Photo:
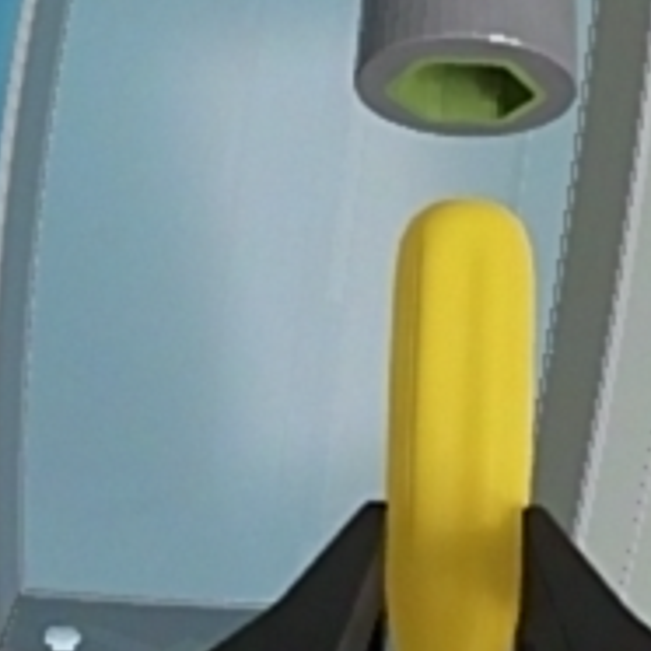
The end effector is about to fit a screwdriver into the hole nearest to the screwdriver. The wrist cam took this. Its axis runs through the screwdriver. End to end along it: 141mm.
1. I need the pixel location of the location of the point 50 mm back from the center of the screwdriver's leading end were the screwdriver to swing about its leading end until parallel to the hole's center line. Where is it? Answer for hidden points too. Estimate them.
(451, 586)
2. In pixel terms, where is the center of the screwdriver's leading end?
(465, 205)
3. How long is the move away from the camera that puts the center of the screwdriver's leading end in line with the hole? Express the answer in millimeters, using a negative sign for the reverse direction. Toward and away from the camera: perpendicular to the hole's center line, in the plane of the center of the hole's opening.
1.7
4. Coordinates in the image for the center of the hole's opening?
(465, 93)
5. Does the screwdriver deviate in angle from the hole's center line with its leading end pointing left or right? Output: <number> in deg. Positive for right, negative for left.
0
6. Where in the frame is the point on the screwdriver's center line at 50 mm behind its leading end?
(454, 585)
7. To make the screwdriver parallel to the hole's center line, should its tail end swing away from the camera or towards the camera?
Towards
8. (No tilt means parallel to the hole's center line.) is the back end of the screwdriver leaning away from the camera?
yes
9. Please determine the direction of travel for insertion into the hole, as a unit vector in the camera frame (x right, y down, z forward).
[0.04, -0.98, 0.18]
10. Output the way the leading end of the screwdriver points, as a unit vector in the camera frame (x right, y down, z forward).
[0.03, -0.99, 0.15]
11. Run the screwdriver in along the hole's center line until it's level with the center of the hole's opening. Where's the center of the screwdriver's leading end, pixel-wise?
(469, 88)
